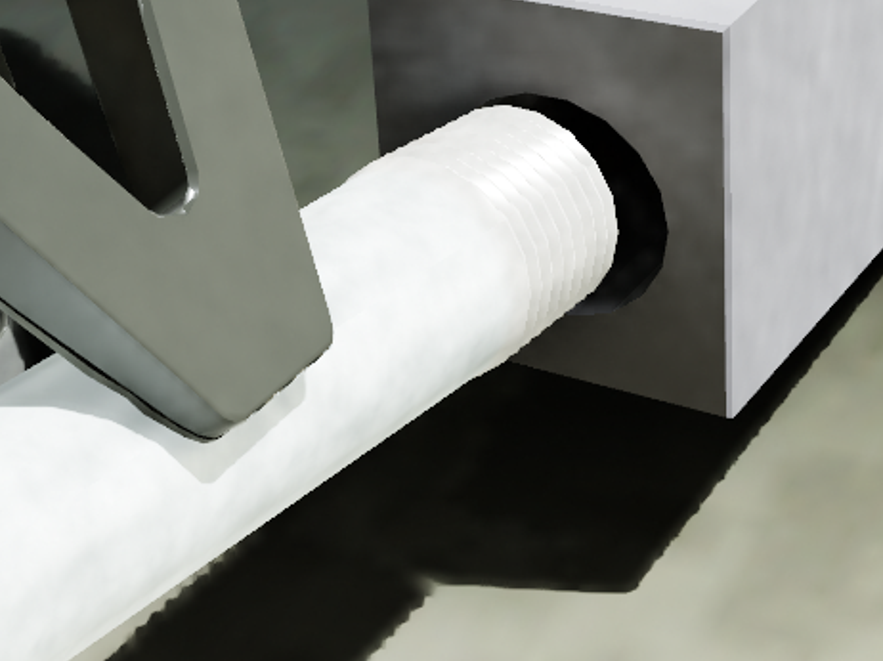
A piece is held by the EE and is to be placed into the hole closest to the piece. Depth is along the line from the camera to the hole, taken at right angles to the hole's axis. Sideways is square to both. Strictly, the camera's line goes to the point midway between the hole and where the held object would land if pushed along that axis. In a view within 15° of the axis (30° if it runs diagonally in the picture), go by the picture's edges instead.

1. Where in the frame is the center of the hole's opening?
(551, 206)
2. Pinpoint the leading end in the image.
(521, 207)
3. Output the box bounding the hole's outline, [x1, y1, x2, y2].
[441, 94, 668, 315]
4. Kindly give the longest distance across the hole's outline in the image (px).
249 px
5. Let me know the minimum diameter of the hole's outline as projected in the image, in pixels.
191 px
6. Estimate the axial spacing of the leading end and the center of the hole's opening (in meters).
0.0028 m
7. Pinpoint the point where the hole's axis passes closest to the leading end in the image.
(536, 220)
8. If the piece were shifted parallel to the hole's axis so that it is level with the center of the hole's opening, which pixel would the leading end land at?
(537, 193)
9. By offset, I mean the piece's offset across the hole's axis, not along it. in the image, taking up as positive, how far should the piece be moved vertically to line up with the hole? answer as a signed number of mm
-1.7 mm
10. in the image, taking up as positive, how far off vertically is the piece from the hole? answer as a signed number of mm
+1.7 mm
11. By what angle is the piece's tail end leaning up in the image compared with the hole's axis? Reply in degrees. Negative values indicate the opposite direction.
6
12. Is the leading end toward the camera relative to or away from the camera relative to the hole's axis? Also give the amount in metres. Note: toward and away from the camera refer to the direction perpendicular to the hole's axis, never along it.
away, 0.0002 m
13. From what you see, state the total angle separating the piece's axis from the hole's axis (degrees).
6 deg
